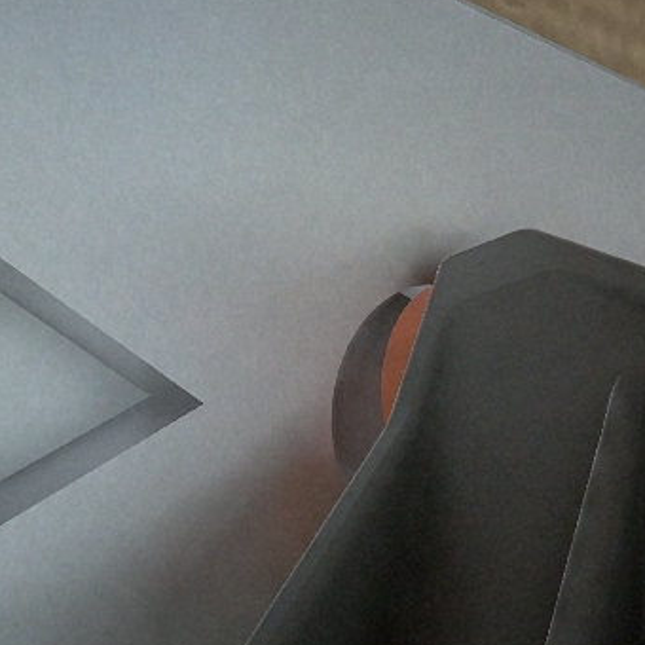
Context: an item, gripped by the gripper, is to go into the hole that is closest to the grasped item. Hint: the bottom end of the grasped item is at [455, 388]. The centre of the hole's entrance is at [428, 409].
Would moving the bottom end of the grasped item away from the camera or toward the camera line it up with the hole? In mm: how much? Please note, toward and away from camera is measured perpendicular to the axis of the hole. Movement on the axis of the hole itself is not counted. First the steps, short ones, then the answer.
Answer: Leading end at [455, 388], hole at [428, 409]
Gap along the axis ≈ 2.8 mm
Pushed straight in, it lands at [439, 387]
Its miss has a component of 7.9 px away from the camera
Scale that way ≈ 5.6 px/mm
Offset = 7.9 / 5.6 = 1.4 mm
Final answer: toward, 1.4 mm
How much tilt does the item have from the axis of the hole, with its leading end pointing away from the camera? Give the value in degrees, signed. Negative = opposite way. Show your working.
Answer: If it were straight, the item would be seen about 46° from end-on
It's seen about 51° from end-on
Its back end leans 51 - 46 = 5° away from the camera, so its leading end points toward the camera
Final answer: -5
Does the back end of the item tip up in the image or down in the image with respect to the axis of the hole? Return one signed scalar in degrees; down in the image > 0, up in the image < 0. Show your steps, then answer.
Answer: Leading end at [455, 388]
10 mm back along its center line: [521, 389]
If it were straight, that would be at [516, 394]
The difference has a component of 5.3 px up in the image
At about 8.48 px/mm, that's 5.3 / 8.48 = 0.6 mm
Its back end leans asin(0.6 / 10) = 3° that way, so its leading end points down in the image
Final answer: -3
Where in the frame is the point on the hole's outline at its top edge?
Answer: [441, 286]
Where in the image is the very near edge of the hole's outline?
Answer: [332, 400]
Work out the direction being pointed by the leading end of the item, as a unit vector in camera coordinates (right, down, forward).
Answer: [-0.80, 0.02, 0.60]
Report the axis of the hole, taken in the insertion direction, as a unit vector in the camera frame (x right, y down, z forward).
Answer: [-0.74, -0.03, 0.67]
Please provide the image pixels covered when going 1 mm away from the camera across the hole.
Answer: 5.6
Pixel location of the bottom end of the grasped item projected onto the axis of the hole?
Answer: [444, 411]
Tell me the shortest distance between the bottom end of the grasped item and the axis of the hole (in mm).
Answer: 3.2 mm
